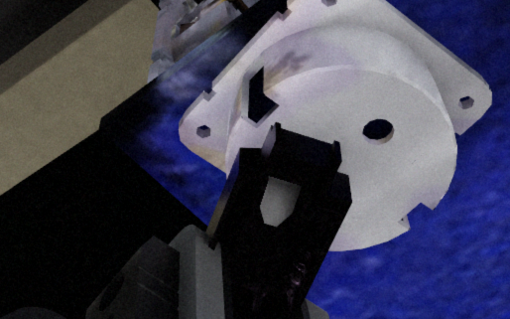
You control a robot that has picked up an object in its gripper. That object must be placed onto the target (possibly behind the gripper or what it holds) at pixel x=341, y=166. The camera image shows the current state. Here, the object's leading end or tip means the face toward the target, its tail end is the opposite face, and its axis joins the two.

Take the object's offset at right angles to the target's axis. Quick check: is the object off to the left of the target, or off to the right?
It's off to the left.
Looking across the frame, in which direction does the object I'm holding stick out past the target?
To the left.
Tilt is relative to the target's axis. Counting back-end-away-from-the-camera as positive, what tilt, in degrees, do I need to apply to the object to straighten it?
4.4 degrees
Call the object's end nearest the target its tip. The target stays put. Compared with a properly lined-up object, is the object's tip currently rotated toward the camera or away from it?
The tip is rotated 4.4° away from the camera.
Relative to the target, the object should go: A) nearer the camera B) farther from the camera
B
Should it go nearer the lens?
No
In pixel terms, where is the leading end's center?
[268, 220]
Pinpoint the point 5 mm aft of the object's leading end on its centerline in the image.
[268, 239]
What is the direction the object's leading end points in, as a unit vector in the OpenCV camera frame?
[0.01, -0.50, 0.86]
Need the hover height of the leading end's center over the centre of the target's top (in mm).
18.0 mm
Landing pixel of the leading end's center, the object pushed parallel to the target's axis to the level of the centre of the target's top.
[265, 153]
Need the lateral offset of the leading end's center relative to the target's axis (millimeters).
13.8 mm
